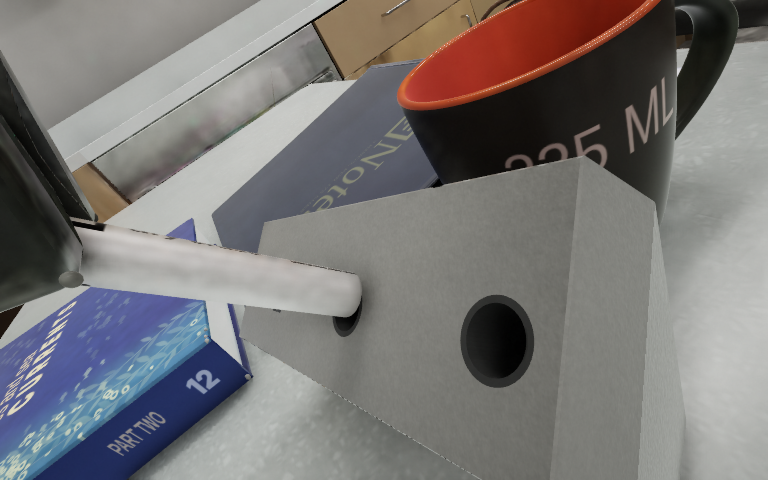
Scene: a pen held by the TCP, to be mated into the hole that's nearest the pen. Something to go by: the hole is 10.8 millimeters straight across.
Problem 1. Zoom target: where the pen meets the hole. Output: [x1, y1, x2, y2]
[180, 150, 420, 390]
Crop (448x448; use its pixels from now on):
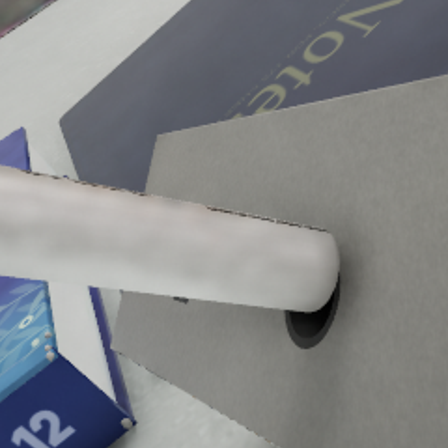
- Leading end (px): (319, 270)
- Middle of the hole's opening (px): (311, 295)
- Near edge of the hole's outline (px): (333, 299)
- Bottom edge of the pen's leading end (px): (312, 312)
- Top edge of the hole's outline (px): (318, 252)
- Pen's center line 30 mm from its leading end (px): (60, 229)
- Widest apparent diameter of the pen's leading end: 85 px
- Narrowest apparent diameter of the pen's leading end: 43 px
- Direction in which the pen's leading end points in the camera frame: [0.80, 0.21, 0.56]
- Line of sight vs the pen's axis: 59.0 degrees
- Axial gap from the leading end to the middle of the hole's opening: 2.0 mm
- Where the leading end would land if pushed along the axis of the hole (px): (333, 273)
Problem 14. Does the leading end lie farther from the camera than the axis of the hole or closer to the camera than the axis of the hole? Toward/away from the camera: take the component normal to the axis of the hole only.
Closer
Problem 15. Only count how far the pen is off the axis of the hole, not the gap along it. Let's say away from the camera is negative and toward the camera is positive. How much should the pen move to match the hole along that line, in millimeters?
-4.4 mm
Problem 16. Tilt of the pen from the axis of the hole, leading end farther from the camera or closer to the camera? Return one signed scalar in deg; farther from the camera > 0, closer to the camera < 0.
0.0
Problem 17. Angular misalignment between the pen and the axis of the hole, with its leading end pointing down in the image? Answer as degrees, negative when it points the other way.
-0.9
